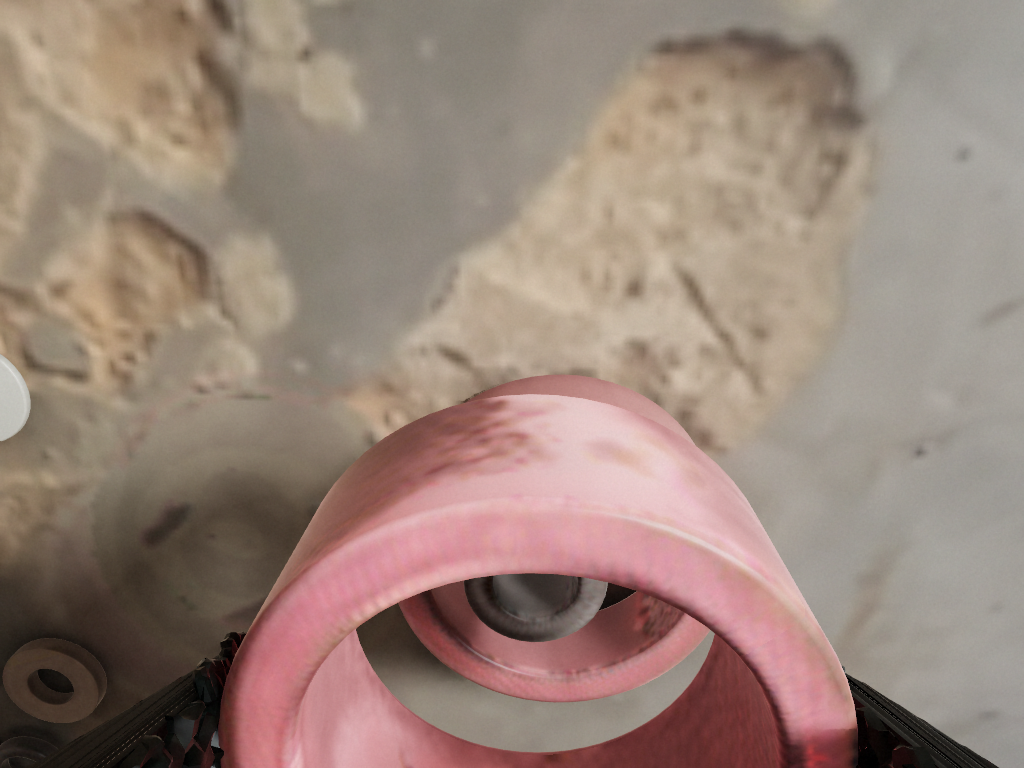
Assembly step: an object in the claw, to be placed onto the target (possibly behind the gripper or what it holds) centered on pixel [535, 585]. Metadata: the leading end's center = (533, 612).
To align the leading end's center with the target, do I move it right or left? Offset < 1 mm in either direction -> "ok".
ok

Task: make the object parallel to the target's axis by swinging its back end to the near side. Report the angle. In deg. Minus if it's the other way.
-1

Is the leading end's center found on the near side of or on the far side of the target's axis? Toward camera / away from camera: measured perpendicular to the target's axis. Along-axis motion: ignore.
Near side
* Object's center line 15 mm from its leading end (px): (533, 688)
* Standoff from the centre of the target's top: 28.1 mm
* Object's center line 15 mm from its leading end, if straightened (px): (535, 688)
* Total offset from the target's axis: 16.3 mm
